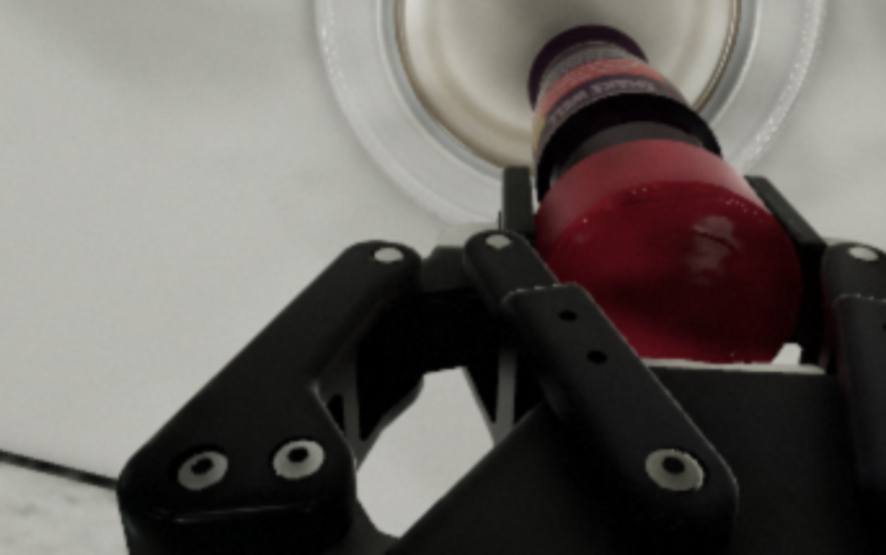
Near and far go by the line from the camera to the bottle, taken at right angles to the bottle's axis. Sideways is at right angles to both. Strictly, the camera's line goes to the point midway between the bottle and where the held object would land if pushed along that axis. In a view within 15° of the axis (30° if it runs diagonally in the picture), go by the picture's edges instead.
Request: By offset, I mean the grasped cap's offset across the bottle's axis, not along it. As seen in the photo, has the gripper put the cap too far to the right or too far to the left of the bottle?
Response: It has put it too far to the left.
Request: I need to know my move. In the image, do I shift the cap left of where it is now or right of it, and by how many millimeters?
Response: Right of it, 2.4 mm
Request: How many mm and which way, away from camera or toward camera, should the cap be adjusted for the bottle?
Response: 4.4 mm away from the camera.
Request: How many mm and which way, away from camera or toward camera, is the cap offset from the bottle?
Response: 4.4 mm toward the camera.
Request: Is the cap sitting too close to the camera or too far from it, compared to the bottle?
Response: Too close
